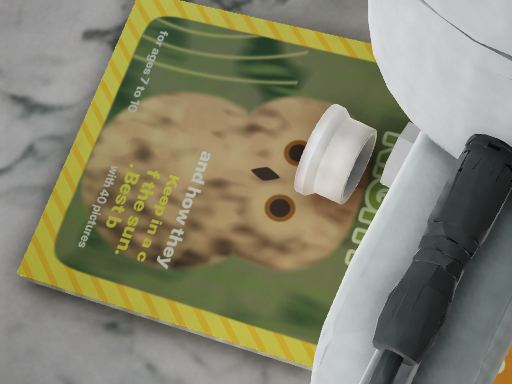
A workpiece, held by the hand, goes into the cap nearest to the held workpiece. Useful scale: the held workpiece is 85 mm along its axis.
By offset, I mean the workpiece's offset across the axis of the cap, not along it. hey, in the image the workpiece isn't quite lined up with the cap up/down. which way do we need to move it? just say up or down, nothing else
down

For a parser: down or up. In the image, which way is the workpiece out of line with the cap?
up

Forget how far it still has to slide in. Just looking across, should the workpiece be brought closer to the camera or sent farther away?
farther away

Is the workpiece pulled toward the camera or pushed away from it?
pulled

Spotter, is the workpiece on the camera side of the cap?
Yes
